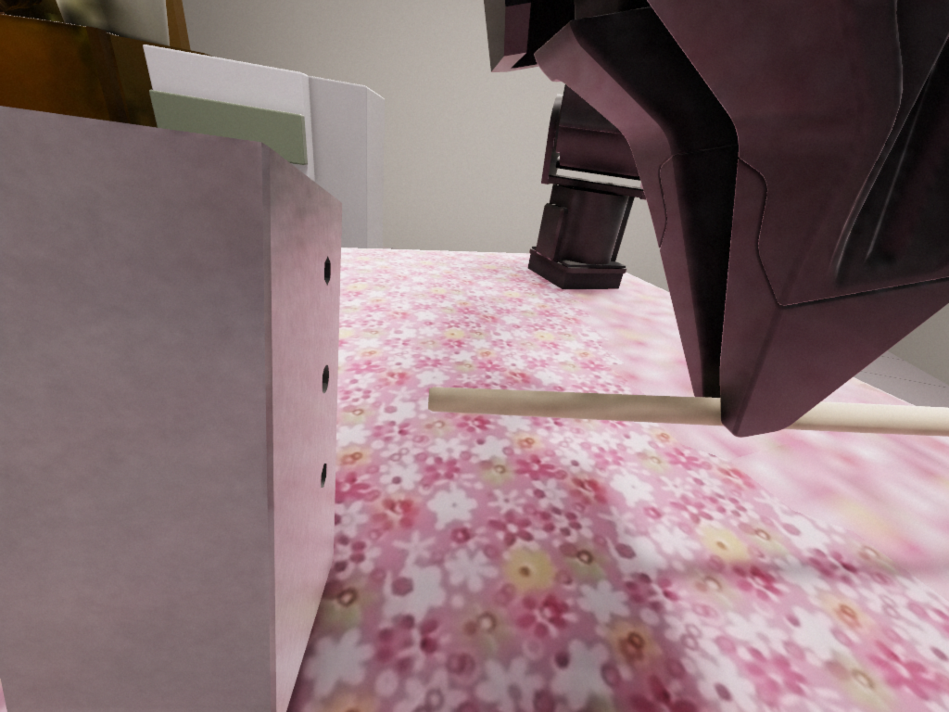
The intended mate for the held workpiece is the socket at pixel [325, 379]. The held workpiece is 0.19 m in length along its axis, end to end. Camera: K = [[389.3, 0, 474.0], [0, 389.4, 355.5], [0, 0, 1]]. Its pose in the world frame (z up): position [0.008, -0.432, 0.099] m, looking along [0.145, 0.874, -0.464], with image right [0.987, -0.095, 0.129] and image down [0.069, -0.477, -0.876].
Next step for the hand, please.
Shift the held workpiece 2.6 mm up in the image and 6.9 mm away from the camera. Then push it straight in.
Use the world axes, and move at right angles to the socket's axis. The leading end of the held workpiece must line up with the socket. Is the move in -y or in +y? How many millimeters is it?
+y, 7.2 mm
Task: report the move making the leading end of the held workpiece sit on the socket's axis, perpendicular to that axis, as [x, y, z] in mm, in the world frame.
[0.0, 7.2, -1.6]
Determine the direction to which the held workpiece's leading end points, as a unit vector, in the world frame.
[-1.00, 0.01, -0.02]
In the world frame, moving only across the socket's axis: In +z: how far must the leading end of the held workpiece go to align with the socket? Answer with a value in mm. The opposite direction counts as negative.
-1.6
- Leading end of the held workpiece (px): [428, 398]
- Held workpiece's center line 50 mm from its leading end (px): [680, 409]
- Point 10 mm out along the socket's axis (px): [378, 382]
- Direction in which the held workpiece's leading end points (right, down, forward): [-0.99, -0.06, -0.13]
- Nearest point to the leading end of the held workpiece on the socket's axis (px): [428, 385]
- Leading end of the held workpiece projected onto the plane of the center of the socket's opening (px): [315, 392]
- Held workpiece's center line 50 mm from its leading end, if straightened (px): [677, 411]
